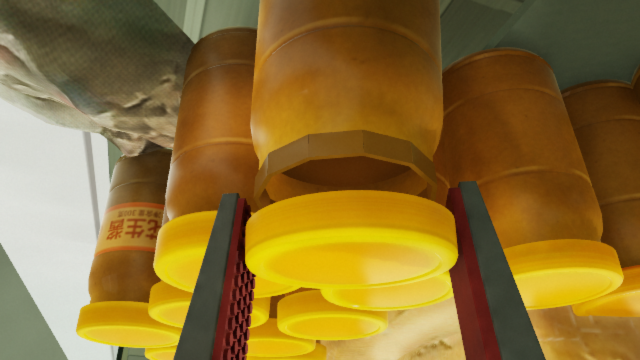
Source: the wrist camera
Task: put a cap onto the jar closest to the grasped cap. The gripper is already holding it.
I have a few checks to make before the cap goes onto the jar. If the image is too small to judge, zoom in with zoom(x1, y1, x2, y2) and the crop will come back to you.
zoom(200, 60, 500, 360)
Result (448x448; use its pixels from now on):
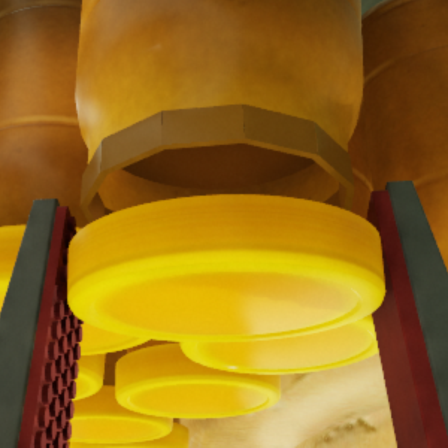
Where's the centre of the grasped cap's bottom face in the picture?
(222, 255)
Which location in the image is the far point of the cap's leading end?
(224, 296)
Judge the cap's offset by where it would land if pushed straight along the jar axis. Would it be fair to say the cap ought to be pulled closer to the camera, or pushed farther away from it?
pulled
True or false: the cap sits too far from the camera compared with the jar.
True
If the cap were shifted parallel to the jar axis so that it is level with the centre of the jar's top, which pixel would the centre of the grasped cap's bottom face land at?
(221, 223)
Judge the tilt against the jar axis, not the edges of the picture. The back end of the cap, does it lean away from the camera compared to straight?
Yes
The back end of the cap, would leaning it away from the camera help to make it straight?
No
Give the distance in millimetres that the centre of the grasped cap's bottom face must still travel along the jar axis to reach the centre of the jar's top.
6.9 mm
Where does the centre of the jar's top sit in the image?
(217, 214)
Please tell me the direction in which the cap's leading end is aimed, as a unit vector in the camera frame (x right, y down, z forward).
[-0.01, -0.91, 0.42]
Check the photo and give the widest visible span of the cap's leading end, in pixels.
311 px
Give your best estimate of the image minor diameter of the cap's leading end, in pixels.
101 px
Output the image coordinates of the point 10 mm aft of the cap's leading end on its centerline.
(224, 306)
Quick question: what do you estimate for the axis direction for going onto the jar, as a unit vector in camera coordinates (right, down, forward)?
[0.00, -0.86, 0.51]
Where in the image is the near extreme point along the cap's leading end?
(221, 194)
